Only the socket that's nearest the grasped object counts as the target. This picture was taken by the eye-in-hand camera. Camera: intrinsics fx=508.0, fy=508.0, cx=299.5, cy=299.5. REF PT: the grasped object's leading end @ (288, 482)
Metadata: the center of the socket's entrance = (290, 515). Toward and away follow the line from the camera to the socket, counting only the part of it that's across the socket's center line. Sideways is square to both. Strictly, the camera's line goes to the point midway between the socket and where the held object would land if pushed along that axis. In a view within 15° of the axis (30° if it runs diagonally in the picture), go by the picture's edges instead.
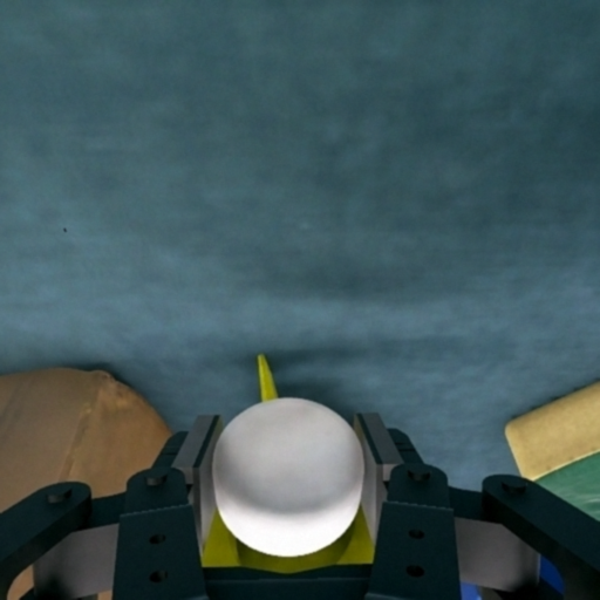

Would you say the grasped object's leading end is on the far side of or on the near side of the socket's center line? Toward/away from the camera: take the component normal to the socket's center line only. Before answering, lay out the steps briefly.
Leading end at (288, 482), socket at (290, 515)
Gap along the axis ≈ 24.9 mm
Pushed straight in, it lands at (306, 520)
Its miss has a component of 12.4 px to the near side
Scale that way ≈ 2.99 px/mm
Offset = 12.4 / 2.99 = 4.1 mm
Answer: near side
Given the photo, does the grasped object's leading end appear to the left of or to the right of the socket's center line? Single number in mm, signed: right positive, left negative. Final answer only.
3.7
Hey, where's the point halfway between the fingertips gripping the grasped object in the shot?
(288, 451)
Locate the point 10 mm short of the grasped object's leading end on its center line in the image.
(288, 462)
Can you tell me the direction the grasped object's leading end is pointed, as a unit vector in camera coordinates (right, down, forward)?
[-0.02, 0.78, 0.62]
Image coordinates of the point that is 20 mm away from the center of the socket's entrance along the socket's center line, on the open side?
(275, 486)
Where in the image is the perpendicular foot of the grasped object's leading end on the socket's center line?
(271, 478)
